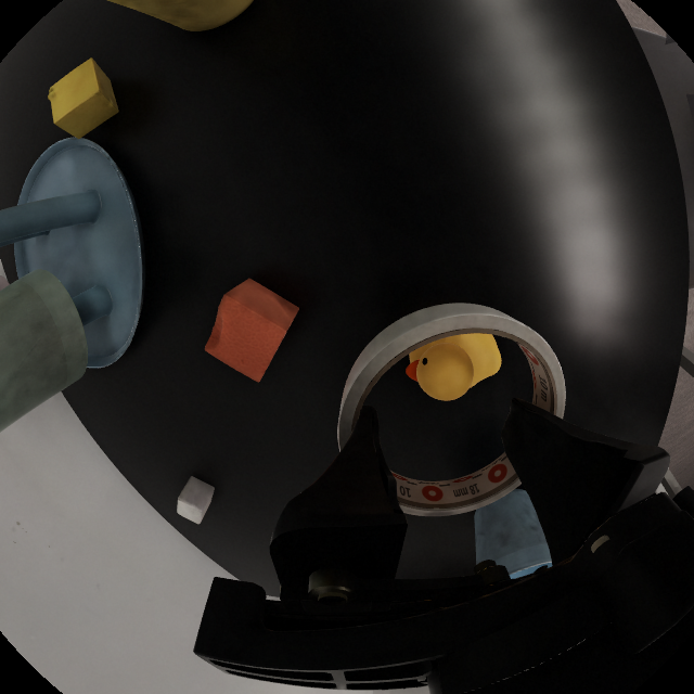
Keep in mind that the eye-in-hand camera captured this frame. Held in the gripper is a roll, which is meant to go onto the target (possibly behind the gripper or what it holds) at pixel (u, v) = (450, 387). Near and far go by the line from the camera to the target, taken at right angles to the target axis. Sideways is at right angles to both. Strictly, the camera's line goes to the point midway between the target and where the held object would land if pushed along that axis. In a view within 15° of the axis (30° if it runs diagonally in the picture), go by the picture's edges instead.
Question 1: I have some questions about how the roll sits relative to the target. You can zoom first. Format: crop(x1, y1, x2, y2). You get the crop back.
crop(300, 210, 640, 550)
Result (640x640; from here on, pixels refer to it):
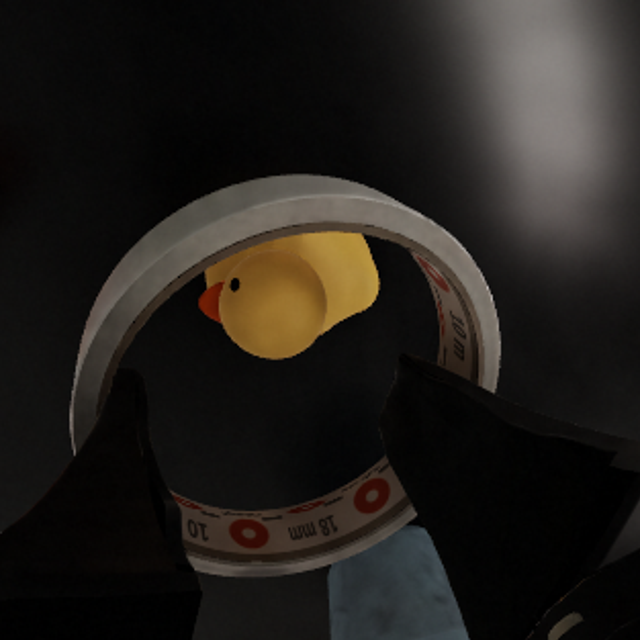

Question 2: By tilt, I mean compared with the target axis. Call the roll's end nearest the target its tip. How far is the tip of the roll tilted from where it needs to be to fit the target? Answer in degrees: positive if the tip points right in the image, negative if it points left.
-5°

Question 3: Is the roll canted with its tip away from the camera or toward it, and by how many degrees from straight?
Tip away from the camera, 6°

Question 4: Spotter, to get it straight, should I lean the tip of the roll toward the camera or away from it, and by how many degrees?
Toward the camera, 6°

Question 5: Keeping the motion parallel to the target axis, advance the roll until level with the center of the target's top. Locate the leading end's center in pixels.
(269, 336)

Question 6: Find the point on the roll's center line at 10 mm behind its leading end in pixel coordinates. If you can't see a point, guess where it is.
(294, 404)

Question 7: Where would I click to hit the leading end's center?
(283, 379)

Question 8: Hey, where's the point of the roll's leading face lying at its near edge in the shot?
(212, 190)

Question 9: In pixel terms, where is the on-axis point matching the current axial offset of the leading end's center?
(298, 377)

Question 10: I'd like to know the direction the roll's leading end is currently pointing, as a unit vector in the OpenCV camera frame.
[0.06, -0.32, 0.95]

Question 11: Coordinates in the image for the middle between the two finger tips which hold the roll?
(273, 398)

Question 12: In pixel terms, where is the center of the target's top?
(283, 334)

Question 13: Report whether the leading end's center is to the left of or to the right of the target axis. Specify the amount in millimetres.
3.3 mm left

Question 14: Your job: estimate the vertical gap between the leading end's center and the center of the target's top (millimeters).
16.9
